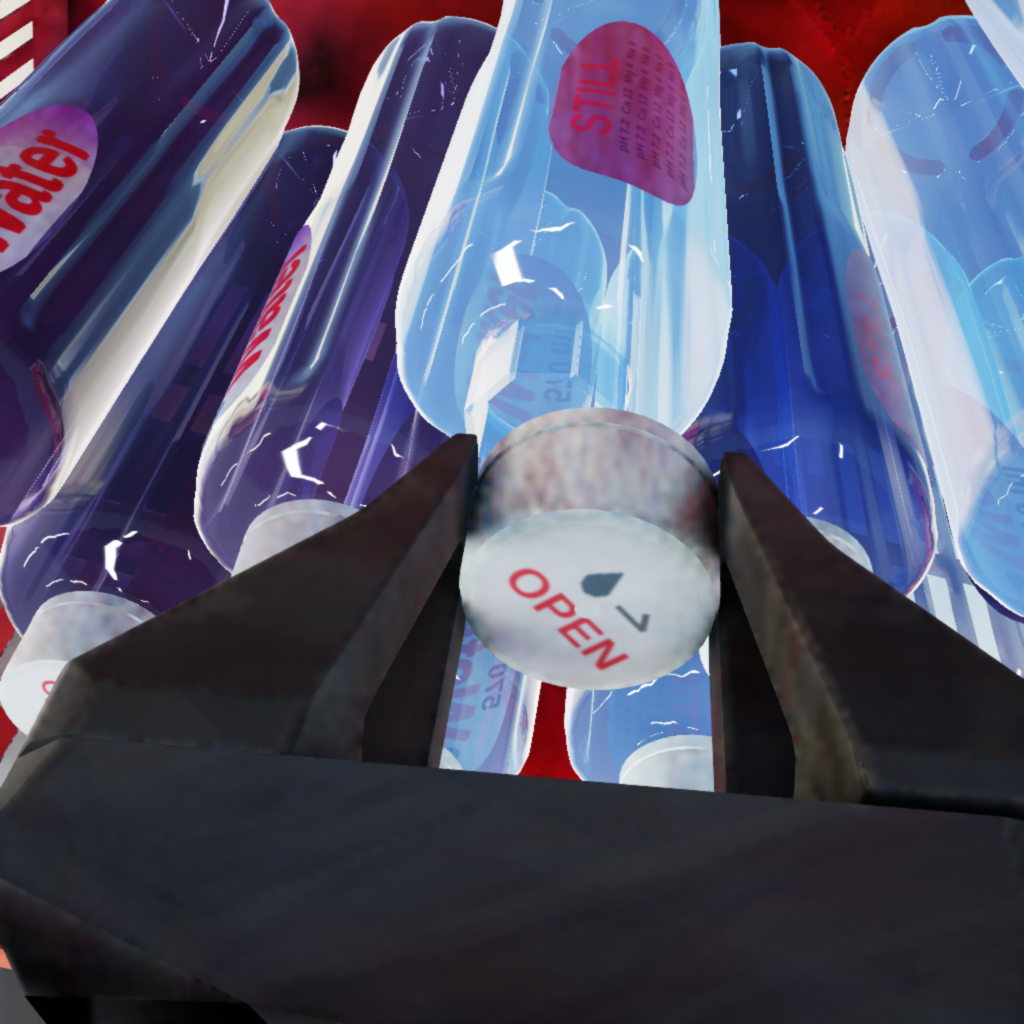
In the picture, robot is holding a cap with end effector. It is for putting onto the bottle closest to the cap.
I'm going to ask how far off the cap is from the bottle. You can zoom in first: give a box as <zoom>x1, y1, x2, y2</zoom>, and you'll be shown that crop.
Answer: <zoom>350, 30, 960, 640</zoom>
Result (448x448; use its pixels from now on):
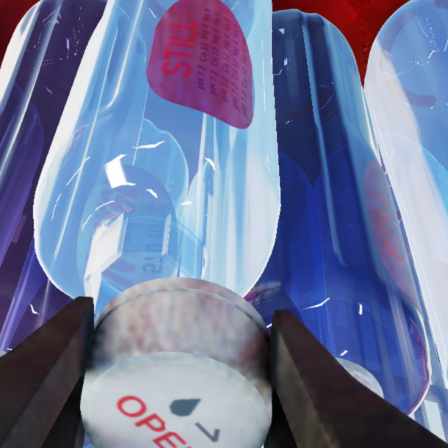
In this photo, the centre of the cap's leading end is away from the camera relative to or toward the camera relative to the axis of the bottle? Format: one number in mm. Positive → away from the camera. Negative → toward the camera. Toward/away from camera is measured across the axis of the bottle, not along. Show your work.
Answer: Leading end at x=180, y=348, bottle at x=142, y=301
Gap along the axis ≈ 29.4 mm
Pushed straight on, it lands at x=187, y=257
Its miss has a component of 48.2 px toward the camera
Scale that way ≈ 3.91 px/mm
Offset = 48.2 / 3.91 = 12.3 mm
Answer: -12.3
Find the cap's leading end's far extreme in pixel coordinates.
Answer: x=172, y=411
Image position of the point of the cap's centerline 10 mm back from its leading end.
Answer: x=177, y=385
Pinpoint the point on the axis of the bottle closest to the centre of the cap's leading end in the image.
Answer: x=129, y=393
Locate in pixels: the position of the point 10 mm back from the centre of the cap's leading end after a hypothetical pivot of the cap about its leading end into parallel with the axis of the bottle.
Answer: x=177, y=385
